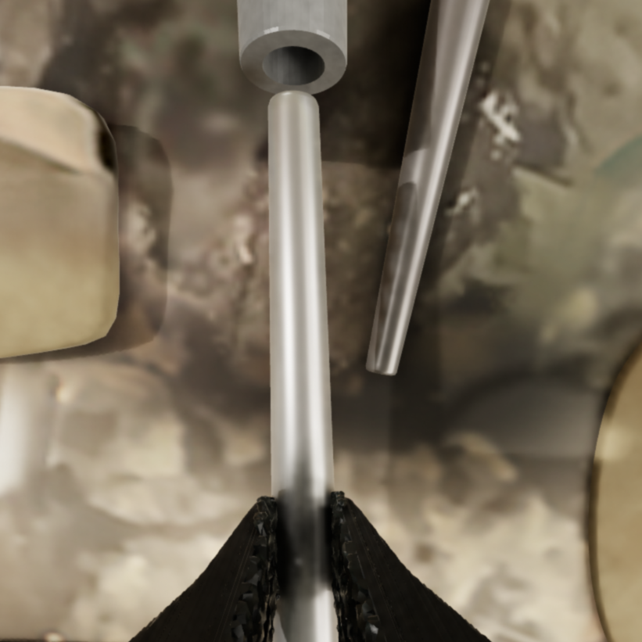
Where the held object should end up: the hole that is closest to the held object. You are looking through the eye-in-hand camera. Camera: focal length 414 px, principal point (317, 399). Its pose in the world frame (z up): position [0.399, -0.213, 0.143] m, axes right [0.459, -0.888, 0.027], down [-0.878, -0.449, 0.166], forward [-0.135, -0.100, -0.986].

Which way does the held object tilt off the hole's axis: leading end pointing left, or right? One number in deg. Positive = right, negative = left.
0

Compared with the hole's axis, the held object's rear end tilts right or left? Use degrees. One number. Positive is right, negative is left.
0

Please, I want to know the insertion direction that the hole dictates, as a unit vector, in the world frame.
[0.88, 0.47, 0.00]

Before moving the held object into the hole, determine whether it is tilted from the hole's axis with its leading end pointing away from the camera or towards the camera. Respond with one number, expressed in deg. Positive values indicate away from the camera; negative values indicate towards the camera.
+1

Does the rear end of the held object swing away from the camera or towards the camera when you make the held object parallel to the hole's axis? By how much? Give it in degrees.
Away, 1 degree

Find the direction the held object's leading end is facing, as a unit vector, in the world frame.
[0.88, 0.48, -0.01]

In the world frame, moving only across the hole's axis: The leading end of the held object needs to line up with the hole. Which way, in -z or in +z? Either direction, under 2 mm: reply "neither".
-z

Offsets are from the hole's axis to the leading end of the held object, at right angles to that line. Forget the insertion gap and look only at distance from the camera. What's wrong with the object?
Too close to the camera.

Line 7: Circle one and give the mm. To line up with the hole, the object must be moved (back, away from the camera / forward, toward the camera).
Back, away from the camera, 3.9 mm

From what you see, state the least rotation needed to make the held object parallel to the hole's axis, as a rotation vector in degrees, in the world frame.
[0, -1, 0]
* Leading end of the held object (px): (293, 102)
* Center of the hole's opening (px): (293, 67)
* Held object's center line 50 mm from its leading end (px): (299, 348)
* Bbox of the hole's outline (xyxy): [262, 46, 325, 85]
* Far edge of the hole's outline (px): (294, 85)
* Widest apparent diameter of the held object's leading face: 51 px
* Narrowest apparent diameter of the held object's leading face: 28 px
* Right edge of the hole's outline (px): (324, 67)
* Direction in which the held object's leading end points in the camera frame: [-0.02, -0.99, -0.15]
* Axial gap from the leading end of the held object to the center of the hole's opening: 8.7 mm
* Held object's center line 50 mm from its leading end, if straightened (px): (298, 348)
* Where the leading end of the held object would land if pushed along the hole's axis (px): (292, 55)
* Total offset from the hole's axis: 3.9 mm
